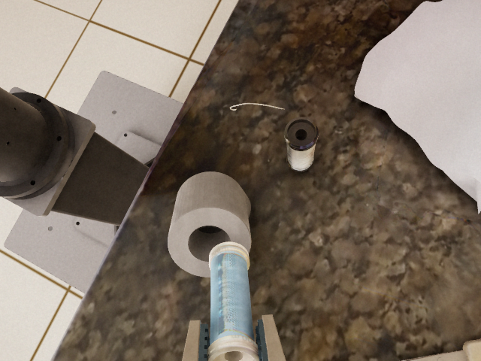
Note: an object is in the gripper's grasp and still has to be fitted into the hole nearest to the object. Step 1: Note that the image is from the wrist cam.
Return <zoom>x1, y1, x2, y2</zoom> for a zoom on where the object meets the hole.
<zoom>140, 121, 380, 361</zoom>
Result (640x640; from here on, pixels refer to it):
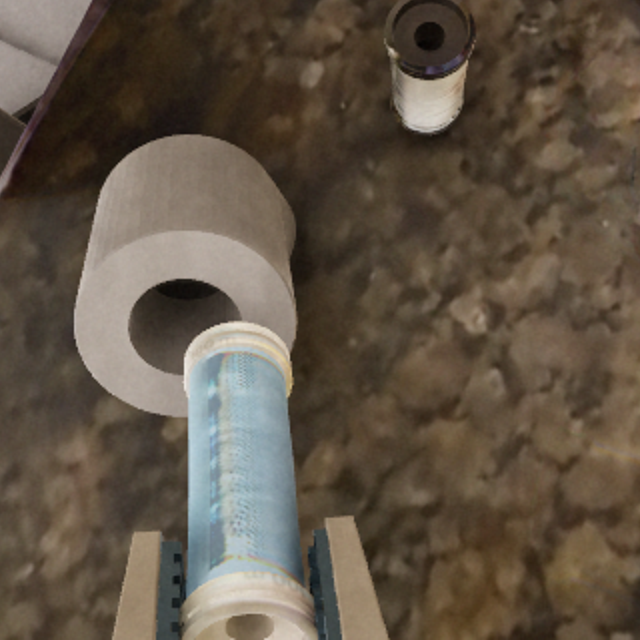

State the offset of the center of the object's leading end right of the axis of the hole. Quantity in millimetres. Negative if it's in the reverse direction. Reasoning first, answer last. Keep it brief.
Leading end at (237, 361), hole at (186, 327)
Gap along the axis ≈ 12.2 mm
Pushed straight in, it lands at (235, 326)
Its miss has a component of 49.8 px right
Scale that way ≈ 4.93 px/mm
Offset = 49.8 / 4.93 = 10.1 mm
Answer: 10.1

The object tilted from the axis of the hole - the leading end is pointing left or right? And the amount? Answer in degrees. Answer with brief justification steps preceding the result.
Leading end at (237, 361)
50 mm back along its center line: (247, 586)
If it were straight, that would be at (246, 560)
The difference has a component of 0.9 px right
At about 6.71 px/mm, that's 0.9 / 6.71 = 0.1 mm
Its back end leans asin(0.1 / 50) = 0° that way
Answer: 0°

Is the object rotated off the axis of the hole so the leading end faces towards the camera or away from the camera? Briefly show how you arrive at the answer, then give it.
Leading end at (237, 361)
50 mm back along its center line: (247, 586)
If it were straight, that would be at (246, 560)
The difference has a component of 28.0 px away from the camera
At about 5.06 px/mm, that's 28.0 / 5.06 = 5.5 mm
Its back end leans asin(5.5 / 50) = 6° that way, so its leading end points towards the camera
Answer: Towards
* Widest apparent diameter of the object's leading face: 106 px
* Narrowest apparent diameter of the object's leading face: 80 px
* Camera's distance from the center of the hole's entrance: 21.1 cm
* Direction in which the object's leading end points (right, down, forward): [-0.06, -0.50, 0.86]
